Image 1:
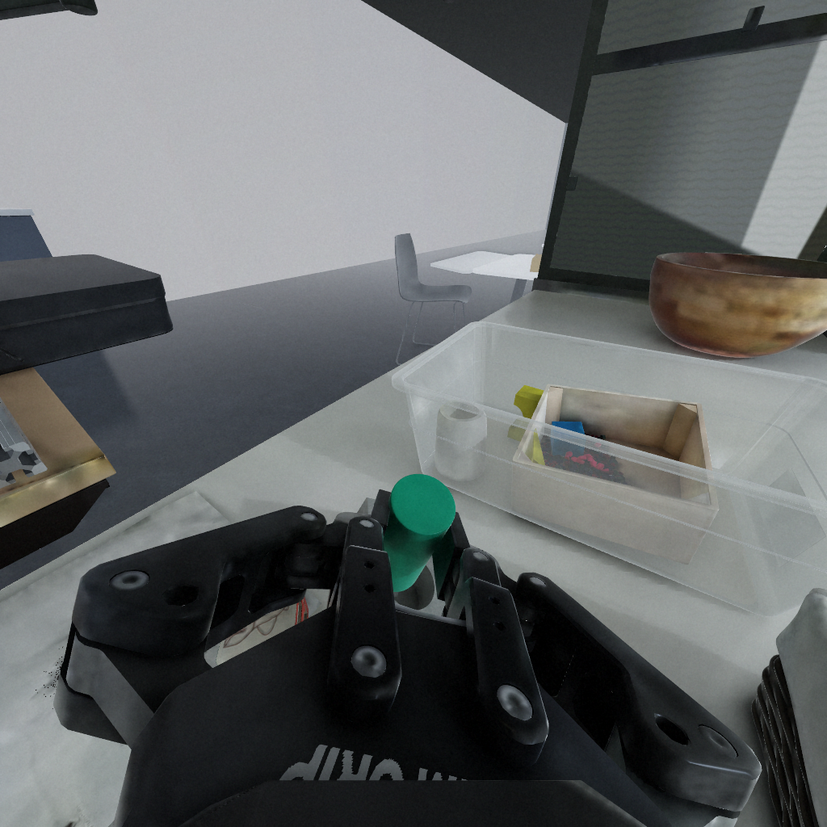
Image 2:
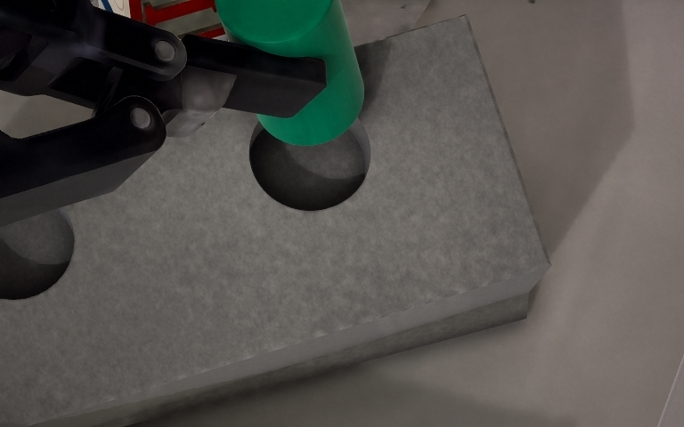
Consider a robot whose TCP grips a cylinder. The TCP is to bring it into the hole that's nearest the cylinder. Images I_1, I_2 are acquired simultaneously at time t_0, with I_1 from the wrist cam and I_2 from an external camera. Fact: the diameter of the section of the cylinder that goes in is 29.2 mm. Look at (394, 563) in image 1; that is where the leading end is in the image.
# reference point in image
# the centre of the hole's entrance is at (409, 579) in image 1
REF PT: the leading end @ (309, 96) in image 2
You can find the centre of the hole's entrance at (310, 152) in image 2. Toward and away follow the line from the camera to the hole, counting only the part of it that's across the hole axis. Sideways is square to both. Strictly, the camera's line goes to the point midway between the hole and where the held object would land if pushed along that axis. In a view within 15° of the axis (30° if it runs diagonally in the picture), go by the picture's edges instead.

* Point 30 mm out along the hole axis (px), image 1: (436, 549)
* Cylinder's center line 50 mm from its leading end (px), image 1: (417, 516)
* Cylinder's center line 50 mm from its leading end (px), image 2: (277, 10)
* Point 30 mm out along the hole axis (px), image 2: (316, 126)
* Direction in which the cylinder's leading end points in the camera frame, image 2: [0.14, 0.37, 0.92]
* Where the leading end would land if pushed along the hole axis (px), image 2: (307, 103)
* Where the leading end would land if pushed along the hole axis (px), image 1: (388, 570)

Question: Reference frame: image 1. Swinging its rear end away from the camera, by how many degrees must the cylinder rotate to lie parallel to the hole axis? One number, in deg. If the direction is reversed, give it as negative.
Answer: 16

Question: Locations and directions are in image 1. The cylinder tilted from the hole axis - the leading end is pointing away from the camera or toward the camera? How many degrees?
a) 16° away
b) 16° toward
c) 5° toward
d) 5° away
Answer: a

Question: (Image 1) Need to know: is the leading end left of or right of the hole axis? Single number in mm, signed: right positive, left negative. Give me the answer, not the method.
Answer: -11.8

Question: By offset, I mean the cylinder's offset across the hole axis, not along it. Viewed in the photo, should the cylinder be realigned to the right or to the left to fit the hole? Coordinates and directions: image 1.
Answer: Right
